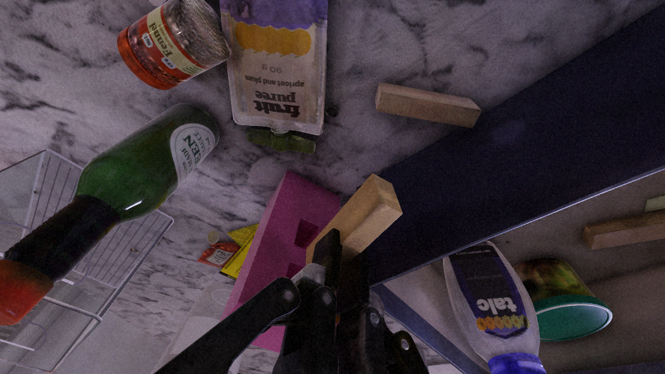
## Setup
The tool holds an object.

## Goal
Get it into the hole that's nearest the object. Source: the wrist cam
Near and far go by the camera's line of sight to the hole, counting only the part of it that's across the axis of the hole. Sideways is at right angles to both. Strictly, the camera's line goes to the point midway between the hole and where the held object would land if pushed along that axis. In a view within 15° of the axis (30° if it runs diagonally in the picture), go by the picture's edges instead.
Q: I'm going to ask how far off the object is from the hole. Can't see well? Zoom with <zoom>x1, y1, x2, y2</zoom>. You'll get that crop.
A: <zoom>240, 160, 450, 370</zoom>
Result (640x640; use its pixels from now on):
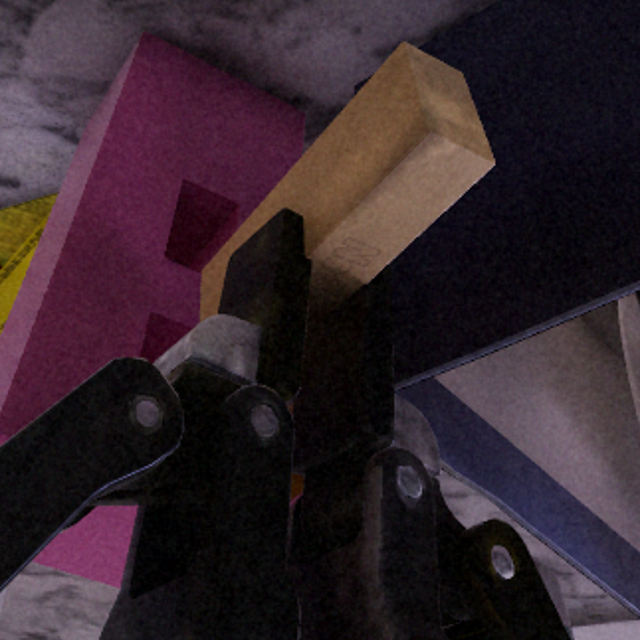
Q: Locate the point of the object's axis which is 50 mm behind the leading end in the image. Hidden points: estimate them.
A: (361, 187)
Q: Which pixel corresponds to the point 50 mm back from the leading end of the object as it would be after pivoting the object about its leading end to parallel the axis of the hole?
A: (354, 195)
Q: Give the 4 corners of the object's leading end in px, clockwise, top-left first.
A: (200, 270), (255, 290), (257, 387), (196, 368)
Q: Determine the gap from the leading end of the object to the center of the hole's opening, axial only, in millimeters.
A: 22 mm
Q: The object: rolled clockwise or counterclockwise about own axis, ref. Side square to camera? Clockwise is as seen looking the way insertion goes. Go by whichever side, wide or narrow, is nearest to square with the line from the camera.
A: counterclockwise
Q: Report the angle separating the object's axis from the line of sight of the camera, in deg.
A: 45.1 degrees
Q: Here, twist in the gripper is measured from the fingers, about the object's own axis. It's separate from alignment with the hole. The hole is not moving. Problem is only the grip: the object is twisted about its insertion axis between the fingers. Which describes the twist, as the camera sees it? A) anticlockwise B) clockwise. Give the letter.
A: A
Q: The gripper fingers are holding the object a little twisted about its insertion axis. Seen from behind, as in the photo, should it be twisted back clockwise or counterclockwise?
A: Clockwise
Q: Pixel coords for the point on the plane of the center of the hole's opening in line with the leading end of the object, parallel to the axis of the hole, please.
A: (183, 371)
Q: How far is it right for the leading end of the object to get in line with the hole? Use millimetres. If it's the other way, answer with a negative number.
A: 0
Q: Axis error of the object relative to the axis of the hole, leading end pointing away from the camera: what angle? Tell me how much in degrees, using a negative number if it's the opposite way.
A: -4.0
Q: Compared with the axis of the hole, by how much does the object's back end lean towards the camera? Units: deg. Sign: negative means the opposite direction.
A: -4.0
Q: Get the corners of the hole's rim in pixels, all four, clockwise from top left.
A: (150, 311), (219, 339), (201, 454), (122, 426)
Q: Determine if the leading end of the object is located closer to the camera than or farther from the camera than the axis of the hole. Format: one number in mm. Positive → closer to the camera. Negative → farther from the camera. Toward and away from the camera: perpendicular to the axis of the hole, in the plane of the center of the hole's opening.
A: -3
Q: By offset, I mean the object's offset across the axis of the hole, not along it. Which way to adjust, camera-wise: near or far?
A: Near.
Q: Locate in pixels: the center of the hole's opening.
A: (174, 379)
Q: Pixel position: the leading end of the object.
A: (227, 326)
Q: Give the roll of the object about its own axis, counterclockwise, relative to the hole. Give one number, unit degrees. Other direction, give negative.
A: 5.7
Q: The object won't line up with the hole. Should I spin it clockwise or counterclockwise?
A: Spin it 5.7° clockwise.
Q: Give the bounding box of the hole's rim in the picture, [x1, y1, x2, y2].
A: [122, 311, 219, 454]
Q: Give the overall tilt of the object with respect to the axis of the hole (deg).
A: 4.0 degrees
